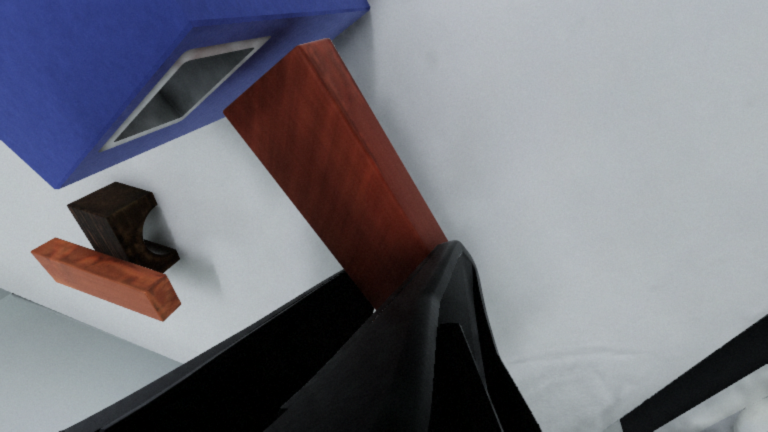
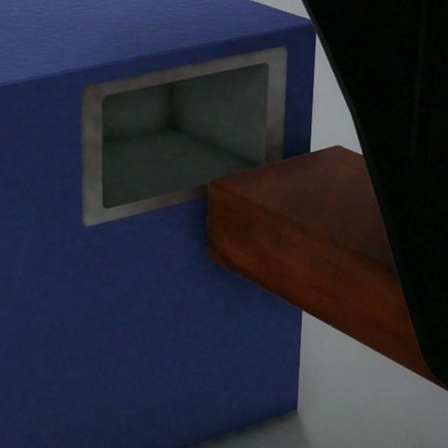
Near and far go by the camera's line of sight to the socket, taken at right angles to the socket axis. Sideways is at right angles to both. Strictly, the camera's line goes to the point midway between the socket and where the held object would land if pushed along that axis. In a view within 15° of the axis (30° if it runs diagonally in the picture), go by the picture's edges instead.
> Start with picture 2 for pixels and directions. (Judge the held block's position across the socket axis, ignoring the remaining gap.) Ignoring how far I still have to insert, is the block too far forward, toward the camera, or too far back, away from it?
It's too far back.
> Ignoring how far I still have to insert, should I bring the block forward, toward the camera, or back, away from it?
I should bring it forward.
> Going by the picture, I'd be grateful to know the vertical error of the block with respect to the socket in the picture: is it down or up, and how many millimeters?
Down, 3.8 mm
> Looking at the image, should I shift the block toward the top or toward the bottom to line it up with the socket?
Shift it toward the top of the image.
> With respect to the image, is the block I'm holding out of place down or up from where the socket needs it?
down
